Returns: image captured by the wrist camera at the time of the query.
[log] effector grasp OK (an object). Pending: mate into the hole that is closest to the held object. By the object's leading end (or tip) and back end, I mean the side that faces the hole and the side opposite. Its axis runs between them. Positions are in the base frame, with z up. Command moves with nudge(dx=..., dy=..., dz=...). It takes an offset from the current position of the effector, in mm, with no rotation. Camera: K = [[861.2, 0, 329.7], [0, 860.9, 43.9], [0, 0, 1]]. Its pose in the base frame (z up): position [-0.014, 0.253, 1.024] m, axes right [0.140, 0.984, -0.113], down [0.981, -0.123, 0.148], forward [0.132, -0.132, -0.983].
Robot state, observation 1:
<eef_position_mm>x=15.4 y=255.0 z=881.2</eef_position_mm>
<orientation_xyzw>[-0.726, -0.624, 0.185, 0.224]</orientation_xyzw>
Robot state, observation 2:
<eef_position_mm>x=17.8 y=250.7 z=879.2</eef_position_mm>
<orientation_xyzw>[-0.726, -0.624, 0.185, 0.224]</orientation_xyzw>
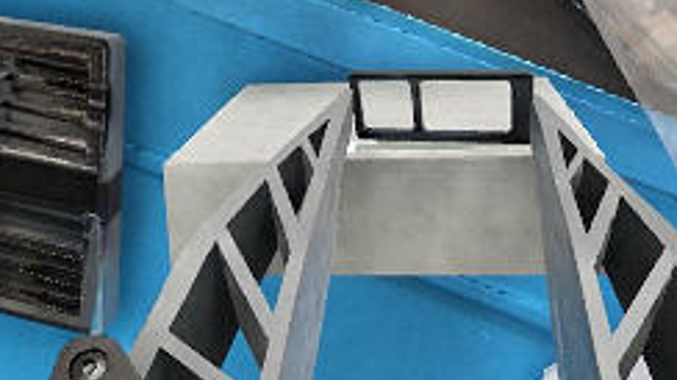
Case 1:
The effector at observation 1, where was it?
x=15.4 y=255.0 z=881.2

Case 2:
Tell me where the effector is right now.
x=17.8 y=250.7 z=879.2
